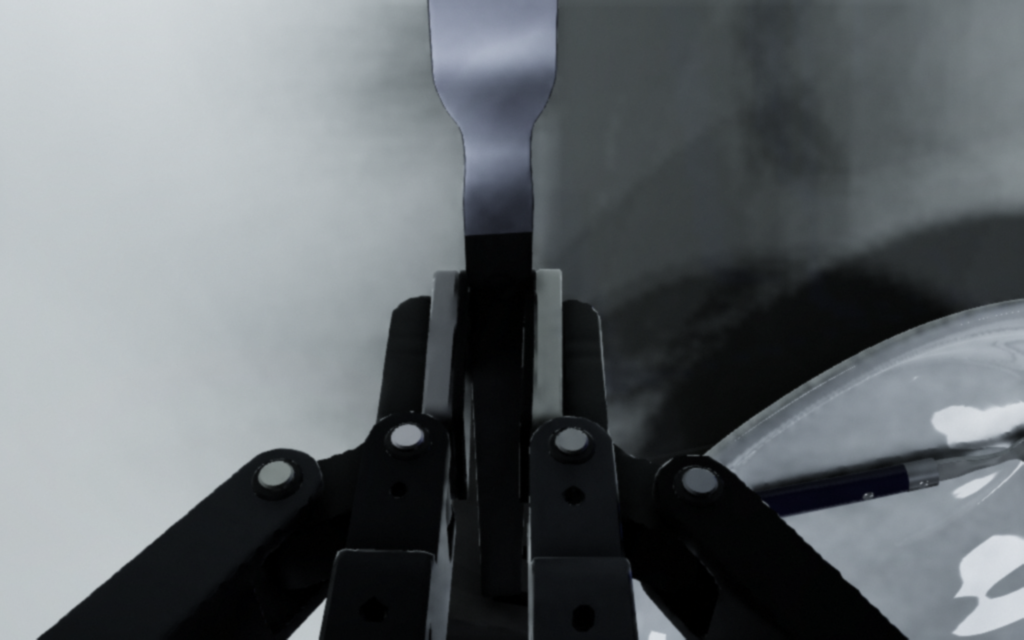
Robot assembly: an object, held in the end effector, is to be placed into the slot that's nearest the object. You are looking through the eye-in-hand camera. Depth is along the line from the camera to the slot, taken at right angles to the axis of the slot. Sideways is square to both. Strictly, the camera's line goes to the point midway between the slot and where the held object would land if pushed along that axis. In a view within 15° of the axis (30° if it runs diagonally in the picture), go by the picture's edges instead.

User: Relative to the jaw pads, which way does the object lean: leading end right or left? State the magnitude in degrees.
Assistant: 0 deg
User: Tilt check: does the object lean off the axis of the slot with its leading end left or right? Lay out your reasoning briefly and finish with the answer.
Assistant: Leading end at (501, 593)
50 mm back along its center line: (500, 468)
If it were straight, that would be at (559, 471)
The difference has a component of 54.2 px left
At about 4.59 px/mm, that's 54.2 / 4.59 = 11.8 mm
Its tail end leans asin(11.8 / 50) = 14° that way, so its leading end points right
Answer: Right
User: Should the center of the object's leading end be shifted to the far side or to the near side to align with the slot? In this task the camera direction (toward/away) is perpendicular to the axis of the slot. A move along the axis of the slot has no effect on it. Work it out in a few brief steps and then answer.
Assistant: Leading end at (501, 593), slot at (513, 597)
Gap along the axis ≈ 1.6 mm
Pushed straight in, it lands at (499, 597)
Its miss has a component of 6.6 px to the near side
Scale that way ≈ 3.32 px/mm
Offset = 6.6 / 3.32 = 2.0 mm
Answer: Far side
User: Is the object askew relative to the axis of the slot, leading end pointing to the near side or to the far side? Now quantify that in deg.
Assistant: Far side, 6 deg
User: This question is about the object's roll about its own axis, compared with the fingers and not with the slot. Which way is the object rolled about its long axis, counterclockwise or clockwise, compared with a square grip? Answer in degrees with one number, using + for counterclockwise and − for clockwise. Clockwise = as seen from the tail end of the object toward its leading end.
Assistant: +6
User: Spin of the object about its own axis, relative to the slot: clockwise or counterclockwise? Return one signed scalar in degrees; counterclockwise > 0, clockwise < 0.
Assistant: +8
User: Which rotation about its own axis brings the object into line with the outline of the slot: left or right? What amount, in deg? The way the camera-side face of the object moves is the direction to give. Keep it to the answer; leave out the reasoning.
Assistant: Left, 8 deg
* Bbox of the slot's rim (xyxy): [492, 586, 533, 608]
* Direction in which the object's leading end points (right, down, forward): [0.00, 0.75, 0.67]
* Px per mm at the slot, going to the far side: 3.3
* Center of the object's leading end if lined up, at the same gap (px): (515, 593)
